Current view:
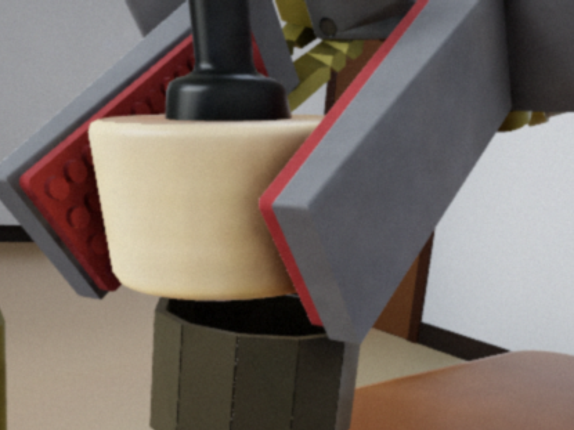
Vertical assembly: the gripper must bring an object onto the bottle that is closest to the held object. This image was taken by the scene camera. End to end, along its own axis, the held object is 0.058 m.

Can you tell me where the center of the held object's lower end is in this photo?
[244, 266]
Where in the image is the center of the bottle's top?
[263, 311]
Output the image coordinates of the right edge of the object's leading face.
[362, 260]
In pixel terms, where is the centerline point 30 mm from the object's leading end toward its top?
[224, 59]
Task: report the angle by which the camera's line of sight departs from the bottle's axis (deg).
77°
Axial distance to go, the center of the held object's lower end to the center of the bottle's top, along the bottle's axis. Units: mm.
7 mm
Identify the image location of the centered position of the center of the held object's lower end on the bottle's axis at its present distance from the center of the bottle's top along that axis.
[266, 270]
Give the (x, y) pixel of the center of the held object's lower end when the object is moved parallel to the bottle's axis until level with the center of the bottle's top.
[241, 306]
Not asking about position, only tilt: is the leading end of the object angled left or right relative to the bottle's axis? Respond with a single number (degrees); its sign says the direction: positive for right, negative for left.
9
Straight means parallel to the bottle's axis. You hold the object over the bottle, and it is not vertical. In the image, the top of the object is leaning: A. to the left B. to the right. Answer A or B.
A
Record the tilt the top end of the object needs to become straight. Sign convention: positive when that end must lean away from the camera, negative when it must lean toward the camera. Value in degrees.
6°
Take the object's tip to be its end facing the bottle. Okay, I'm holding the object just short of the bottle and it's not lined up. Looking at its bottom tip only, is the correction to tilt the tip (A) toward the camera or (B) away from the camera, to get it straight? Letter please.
A
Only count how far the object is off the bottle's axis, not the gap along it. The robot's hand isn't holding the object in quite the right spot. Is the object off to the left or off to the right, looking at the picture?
It's off to the left.
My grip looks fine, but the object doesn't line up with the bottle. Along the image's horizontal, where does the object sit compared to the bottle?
To the left of it.
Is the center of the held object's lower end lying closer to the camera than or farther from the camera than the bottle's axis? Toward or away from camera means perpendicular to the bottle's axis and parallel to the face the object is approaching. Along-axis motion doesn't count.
Farther
